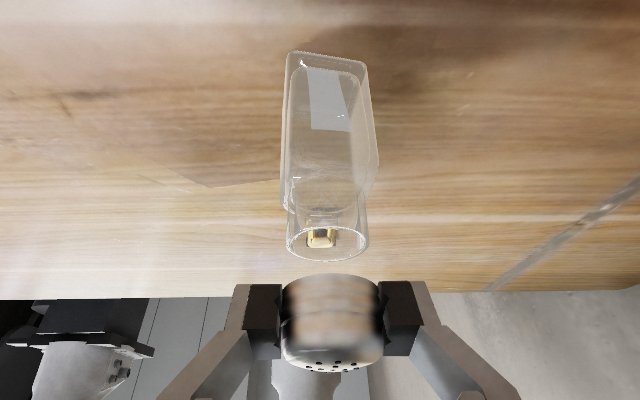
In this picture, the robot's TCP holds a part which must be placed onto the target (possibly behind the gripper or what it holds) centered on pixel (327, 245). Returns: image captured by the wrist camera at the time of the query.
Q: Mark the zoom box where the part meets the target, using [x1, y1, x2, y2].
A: [200, 150, 450, 400]
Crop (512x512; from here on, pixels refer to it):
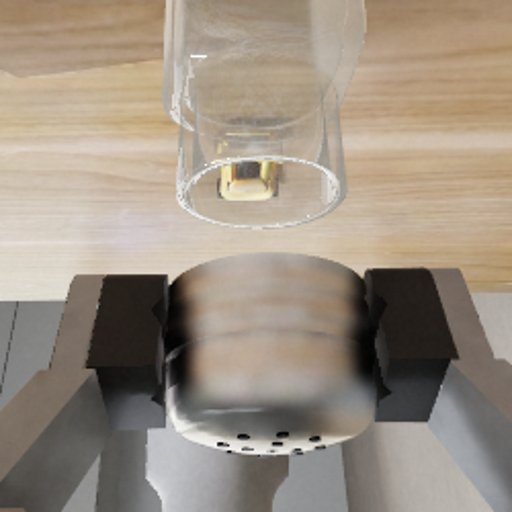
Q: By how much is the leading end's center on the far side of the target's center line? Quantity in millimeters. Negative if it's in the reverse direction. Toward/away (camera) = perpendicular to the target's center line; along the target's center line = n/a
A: 3.9
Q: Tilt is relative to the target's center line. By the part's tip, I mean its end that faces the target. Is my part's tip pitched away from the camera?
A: Yes.
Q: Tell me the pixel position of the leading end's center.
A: (266, 296)
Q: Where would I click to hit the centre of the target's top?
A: (261, 195)
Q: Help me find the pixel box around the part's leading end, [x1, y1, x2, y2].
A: [167, 252, 366, 331]
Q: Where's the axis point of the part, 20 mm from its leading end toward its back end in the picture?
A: (271, 431)
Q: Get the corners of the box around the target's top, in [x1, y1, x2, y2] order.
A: [176, 151, 347, 230]
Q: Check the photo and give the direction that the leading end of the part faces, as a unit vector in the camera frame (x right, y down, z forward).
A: [-0.01, -0.77, 0.64]
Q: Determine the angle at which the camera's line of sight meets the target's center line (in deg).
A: 64 degrees
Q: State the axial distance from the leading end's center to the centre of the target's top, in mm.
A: 16.6 mm
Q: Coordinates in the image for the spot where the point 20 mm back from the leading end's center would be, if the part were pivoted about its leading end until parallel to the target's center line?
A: (272, 433)
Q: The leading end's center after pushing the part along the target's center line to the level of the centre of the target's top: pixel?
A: (263, 204)
